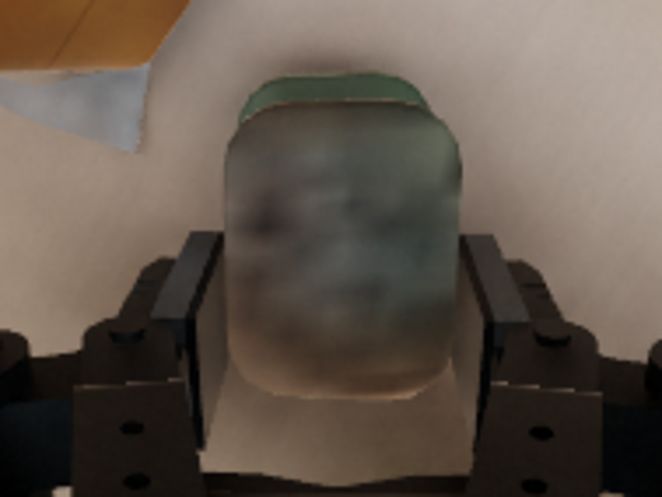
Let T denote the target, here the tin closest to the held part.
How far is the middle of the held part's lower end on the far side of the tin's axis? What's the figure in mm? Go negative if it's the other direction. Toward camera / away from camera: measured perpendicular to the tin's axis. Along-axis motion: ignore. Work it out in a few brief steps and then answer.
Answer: Leading end at [340, 253], tin at [334, 207]
Gap along the axis ≈ 27.6 mm
Pushed straight on, it lands at [333, 208]
Its miss has a component of 0.3 px away from the camera
Scale that way ≈ 4.83 px/mm
Offset = 0.3 / 4.83 = 0.1 mm
Answer: 0.1
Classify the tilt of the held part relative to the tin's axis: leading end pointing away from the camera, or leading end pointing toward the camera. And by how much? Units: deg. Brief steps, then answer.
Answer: Leading end at [340, 253]
10 mm back along its center line: [339, 274]
If it were straight, that would be at [343, 273]
The difference has a component of 0.1 px away from the camera
At about 5.88 px/mm, that's 0.1 / 5.88 = 0.0 mm
Its rear end leans asin(0.0 / 10) = 0° that way
Answer: 0°
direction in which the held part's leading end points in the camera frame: [0.02, -0.23, 0.97]
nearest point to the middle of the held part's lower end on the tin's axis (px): [342, 252]
